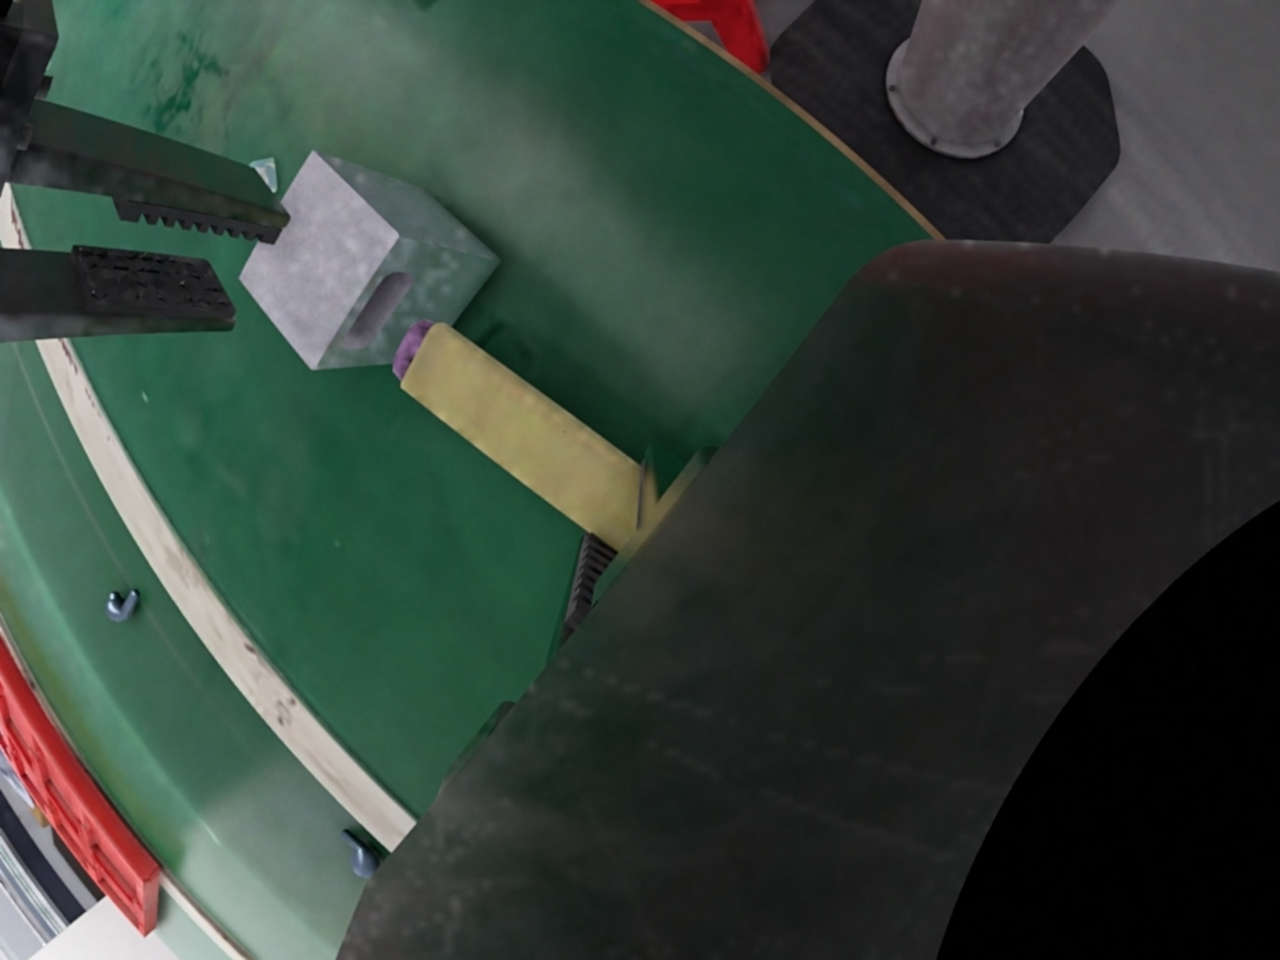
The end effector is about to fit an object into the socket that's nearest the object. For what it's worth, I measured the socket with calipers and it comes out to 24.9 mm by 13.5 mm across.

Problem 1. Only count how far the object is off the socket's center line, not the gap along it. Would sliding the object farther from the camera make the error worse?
Yes
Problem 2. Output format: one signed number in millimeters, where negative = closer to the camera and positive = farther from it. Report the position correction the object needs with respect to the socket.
-2
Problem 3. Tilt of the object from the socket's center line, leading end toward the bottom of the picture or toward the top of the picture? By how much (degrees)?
8° down
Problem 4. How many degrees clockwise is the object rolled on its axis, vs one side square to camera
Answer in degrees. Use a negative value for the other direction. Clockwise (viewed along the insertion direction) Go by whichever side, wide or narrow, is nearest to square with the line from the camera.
-21
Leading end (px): [406, 342]
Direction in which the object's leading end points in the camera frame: [-0.80, -0.59, 0.02]
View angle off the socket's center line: 60°
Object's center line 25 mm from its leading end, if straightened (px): [470, 409]
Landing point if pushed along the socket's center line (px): [379, 314]
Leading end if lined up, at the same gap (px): [404, 339]
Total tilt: 8°
